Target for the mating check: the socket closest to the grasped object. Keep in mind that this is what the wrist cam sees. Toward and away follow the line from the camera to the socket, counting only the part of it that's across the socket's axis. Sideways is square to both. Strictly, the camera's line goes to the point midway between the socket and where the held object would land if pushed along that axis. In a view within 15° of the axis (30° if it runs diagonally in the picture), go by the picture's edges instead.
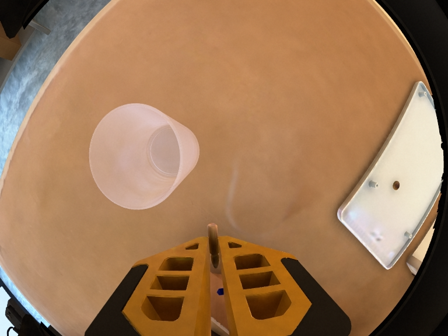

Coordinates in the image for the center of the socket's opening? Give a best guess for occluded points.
[221, 291]
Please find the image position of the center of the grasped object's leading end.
[215, 267]
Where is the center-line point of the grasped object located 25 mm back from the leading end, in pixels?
[212, 225]
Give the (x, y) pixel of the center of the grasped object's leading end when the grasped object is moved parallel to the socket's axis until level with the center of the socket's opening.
[228, 294]
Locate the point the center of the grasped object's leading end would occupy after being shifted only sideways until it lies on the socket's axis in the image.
[207, 263]
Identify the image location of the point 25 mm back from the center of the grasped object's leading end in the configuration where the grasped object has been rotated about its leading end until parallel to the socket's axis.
[202, 234]
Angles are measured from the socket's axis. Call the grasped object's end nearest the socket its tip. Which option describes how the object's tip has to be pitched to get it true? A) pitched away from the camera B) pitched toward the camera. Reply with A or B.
A
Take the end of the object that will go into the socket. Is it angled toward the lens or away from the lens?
Toward the lens
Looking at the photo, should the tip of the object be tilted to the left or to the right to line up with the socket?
To the right.
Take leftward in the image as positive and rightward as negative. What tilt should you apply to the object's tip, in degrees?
-13°
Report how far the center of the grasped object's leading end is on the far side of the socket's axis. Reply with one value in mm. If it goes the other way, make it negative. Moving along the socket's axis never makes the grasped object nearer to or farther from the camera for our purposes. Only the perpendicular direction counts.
-4
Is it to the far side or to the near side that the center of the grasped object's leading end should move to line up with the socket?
Far side
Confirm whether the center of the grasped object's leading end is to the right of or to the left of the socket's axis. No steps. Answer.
Right
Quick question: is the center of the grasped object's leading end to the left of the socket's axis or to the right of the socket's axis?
Right
